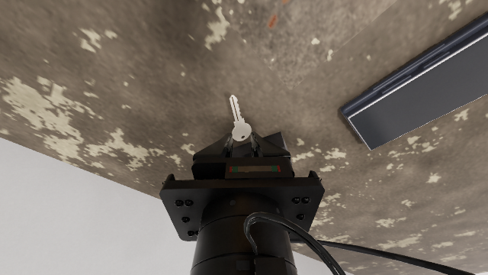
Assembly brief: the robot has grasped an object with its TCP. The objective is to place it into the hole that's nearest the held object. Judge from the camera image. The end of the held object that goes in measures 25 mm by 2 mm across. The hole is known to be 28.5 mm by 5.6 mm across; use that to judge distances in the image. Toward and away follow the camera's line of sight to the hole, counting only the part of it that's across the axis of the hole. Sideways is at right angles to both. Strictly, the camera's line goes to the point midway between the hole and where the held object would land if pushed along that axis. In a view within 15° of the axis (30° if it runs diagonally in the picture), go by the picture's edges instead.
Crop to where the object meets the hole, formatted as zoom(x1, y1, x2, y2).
zoom(180, 60, 290, 170)
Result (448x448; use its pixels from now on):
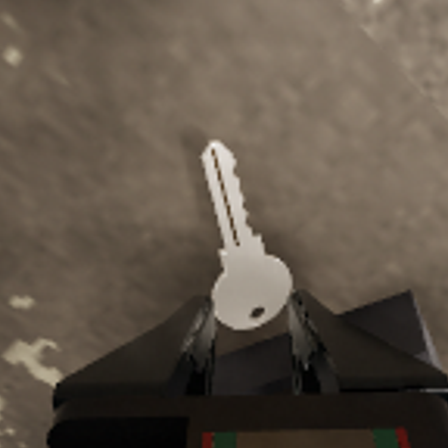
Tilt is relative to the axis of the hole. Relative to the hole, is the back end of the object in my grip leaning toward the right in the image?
Yes
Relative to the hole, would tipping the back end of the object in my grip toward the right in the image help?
No
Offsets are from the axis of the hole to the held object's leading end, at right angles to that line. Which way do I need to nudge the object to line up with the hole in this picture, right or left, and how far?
Left, 6.1 mm
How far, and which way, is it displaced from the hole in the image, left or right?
6.1 mm right
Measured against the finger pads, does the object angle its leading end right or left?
right
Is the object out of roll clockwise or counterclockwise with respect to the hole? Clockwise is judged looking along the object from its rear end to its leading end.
counterclockwise
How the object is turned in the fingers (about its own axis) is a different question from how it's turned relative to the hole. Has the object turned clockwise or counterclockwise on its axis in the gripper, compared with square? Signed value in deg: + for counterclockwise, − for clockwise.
24
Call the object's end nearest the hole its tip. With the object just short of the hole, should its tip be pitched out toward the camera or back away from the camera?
Out toward the camera
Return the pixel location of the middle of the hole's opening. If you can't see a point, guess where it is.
(276, 386)
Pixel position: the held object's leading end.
(260, 323)
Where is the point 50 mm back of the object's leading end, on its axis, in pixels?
(223, 182)
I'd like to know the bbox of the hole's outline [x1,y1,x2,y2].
[236, 367, 317, 405]
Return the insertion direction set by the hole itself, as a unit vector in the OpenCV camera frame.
[0.42, 0.70, 0.58]
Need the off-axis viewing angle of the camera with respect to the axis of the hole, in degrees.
49 degrees
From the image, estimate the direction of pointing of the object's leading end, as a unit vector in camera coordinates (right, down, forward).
[0.19, 0.73, 0.66]
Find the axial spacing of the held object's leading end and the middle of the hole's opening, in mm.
25.5 mm
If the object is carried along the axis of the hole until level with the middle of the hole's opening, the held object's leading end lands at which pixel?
(293, 377)
